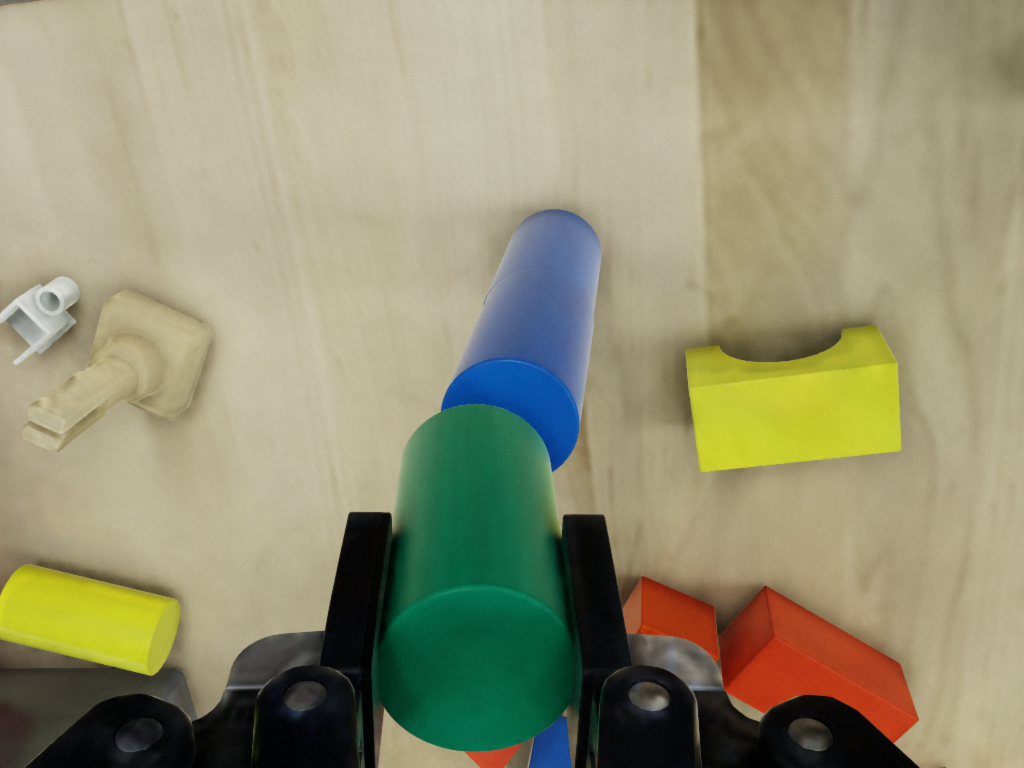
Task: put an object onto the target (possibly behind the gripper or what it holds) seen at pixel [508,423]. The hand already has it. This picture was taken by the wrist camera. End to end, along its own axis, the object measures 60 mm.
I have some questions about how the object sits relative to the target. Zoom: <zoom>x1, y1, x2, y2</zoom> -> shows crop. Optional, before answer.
<zoom>260, 160, 750, 650</zoom>
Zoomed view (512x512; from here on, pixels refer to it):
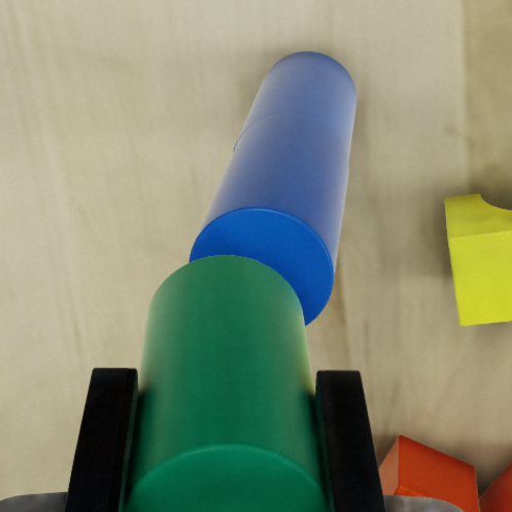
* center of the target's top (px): [260, 275]
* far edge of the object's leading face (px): [207, 390]
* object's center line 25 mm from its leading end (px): [225, 398]
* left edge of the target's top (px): [189, 254]
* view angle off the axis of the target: 28°
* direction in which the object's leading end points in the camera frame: [-0.04, -0.40, 0.92]
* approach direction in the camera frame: [0.12, -0.42, 0.90]
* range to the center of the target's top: 21.0 cm
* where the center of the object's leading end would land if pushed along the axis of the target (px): [238, 283]
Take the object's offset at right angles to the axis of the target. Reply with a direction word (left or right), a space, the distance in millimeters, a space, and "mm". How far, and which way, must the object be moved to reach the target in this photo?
right 3.7 mm
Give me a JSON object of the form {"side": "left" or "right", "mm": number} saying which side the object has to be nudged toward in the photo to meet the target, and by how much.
{"side": "right", "mm": 3.7}
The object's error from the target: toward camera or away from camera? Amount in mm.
Away from camera, 3.1 mm.
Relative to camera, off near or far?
Far
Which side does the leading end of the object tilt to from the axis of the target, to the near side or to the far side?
far side
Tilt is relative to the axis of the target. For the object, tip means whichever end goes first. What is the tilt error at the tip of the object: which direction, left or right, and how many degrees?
Left, 8°
